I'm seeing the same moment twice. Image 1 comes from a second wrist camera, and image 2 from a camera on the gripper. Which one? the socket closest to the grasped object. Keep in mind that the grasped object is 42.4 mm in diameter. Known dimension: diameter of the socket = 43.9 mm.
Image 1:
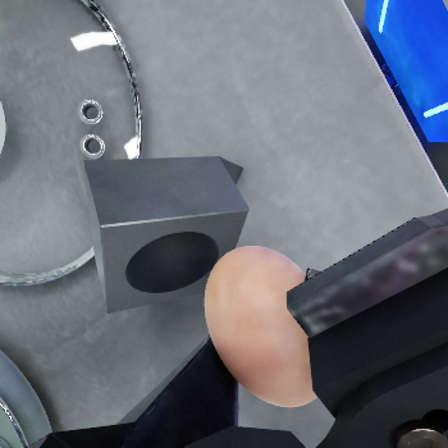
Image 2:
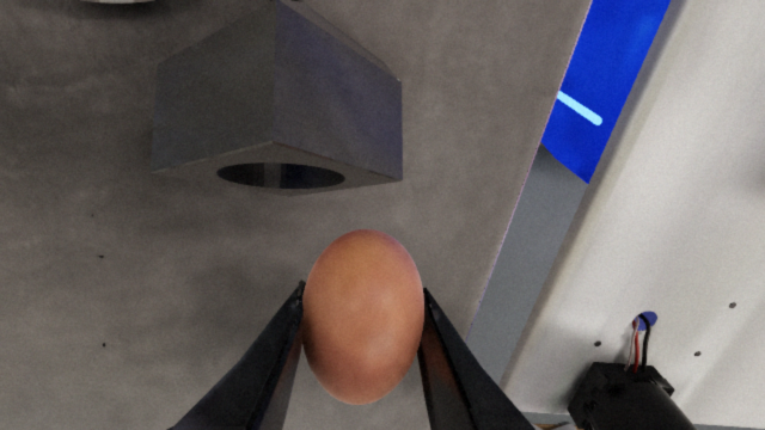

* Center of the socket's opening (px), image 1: [174, 264]
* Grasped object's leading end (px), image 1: [233, 253]
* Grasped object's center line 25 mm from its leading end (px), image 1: [261, 308]
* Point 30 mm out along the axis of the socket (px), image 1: [195, 320]
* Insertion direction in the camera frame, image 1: [-0.40, -0.76, 0.52]
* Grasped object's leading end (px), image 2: [369, 229]
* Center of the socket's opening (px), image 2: [283, 177]
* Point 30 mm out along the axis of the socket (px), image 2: [281, 263]
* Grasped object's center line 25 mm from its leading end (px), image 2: [363, 300]
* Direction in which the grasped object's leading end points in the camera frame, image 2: [0.08, -1.00, -0.06]
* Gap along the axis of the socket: 18.5 mm
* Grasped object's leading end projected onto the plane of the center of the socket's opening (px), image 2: [369, 176]
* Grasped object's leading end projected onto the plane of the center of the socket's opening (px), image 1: [216, 220]
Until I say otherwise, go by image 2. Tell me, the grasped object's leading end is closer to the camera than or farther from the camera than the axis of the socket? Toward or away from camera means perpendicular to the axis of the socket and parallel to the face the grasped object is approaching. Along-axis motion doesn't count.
Closer
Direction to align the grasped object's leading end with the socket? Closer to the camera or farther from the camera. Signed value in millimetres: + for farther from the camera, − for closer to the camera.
+6.6
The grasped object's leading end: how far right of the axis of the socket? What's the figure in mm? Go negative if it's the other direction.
+29.9
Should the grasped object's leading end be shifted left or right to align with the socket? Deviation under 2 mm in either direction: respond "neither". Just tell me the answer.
Left
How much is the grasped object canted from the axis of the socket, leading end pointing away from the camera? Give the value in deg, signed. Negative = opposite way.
-10.7
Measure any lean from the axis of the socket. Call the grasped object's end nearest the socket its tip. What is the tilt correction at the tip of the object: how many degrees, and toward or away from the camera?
10.7° away from the camera
